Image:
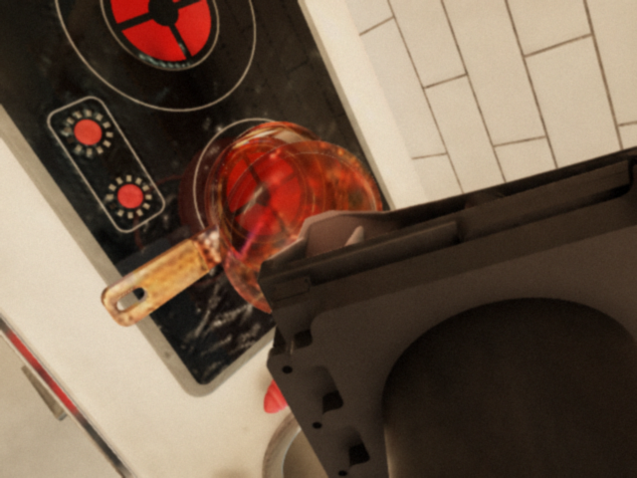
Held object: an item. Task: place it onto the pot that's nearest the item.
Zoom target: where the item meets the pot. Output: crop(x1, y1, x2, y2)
crop(30, 60, 400, 430)
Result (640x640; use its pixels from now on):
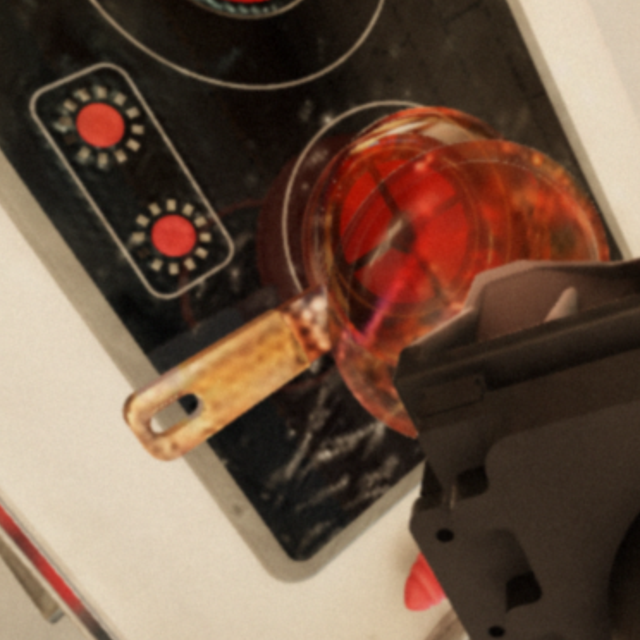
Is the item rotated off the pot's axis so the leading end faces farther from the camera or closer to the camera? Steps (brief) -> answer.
Leading end at [477, 296]
10 mm back along its center line: [494, 306]
If it were straight, that would be at [498, 297]
The difference has a component of 3.8 px closer to the camera
At about 3.18 px/mm, that's 3.8 / 3.18 = 1.2 mm
Its back end leans asin(1.2 / 10) = 7° that way, so its leading end points farther from the camera
So: Farther
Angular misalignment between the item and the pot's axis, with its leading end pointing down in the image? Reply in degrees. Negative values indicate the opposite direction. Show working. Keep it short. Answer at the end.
Leading end at [477, 296]
10 mm back along its center line: [494, 306]
If it were straight, that would be at [498, 297]
The difference has a component of 8.7 px down in the image
At about 3.85 px/mm, that's 8.7 / 3.85 = 2.3 mm
Its back end leans asin(2.3 / 10) = 13° that way, so its leading end points up in the image
So: -13
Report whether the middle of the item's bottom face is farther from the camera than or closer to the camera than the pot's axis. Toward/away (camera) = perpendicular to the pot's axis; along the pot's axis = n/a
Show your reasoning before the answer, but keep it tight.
Leading end at [477, 296], pot at [443, 242]
Gap along the axis ≈ 48.8 mm
Pushed straight on, it lands at [393, 295]
Its miss has a component of 51.2 px closer to the camera
Scale that way ≈ 2.7 px/mm
Offset = 51.2 / 2.7 = 19.0 mm
So: Closer
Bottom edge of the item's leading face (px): [468, 439]
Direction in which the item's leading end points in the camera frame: [-0.46, -0.26, 0.85]
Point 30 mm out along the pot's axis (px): [494, 237]
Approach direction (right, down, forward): [-0.57, -0.02, 0.82]
